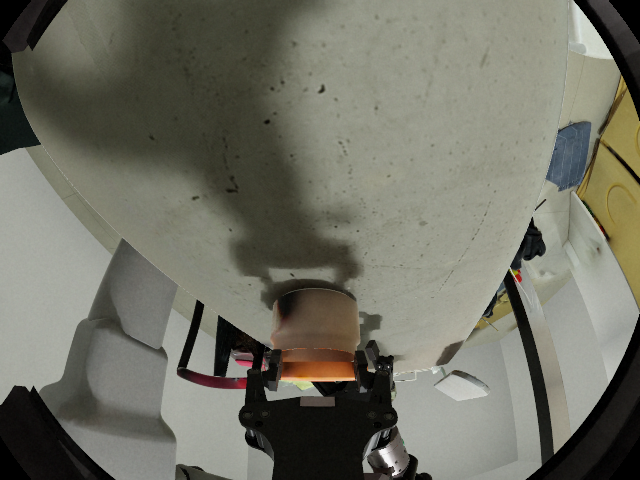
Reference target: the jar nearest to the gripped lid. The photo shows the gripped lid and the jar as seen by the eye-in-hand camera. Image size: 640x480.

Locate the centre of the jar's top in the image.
(314, 358)
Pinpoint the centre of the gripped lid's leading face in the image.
(319, 365)
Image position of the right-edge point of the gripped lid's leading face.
(367, 364)
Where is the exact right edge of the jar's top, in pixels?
(357, 358)
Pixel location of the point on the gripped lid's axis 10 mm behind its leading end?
(319, 376)
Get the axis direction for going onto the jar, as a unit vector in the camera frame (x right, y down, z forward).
[0.00, -0.77, 0.63]
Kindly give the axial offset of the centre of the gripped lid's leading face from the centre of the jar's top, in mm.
10.2 mm
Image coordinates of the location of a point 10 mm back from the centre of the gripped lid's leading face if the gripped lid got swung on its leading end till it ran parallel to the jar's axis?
(319, 376)
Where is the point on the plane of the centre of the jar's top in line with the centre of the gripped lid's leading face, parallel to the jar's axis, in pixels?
(319, 355)
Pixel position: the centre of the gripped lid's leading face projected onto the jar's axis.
(314, 368)
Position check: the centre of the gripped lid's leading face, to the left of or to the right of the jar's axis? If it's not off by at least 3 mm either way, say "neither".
right
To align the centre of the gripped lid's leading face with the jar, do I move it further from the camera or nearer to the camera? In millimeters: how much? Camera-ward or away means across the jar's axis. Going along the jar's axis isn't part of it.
Unclear from this view: probably between 5.0 mm further and 24.0 mm further. I'd look again from closer, or from another side.
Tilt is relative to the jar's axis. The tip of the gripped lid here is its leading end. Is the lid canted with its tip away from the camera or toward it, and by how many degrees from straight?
Tip toward the camera, 7°
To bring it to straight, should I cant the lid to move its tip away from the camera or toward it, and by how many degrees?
Tip away from the camera, 7°
